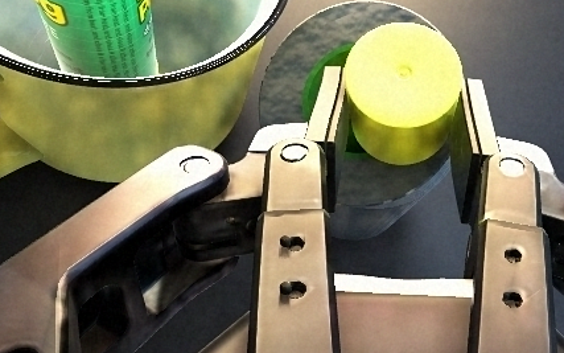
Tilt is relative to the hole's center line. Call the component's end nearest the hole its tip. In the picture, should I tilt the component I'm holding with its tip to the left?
No

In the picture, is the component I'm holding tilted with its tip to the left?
Yes

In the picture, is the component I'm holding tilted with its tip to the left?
Yes

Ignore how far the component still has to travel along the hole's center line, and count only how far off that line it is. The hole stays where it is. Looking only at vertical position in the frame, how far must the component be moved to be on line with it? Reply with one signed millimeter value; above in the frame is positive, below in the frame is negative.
+7 mm

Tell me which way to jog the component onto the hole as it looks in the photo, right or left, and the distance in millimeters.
Left, 14 millimeters

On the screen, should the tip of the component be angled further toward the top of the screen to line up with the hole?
Yes
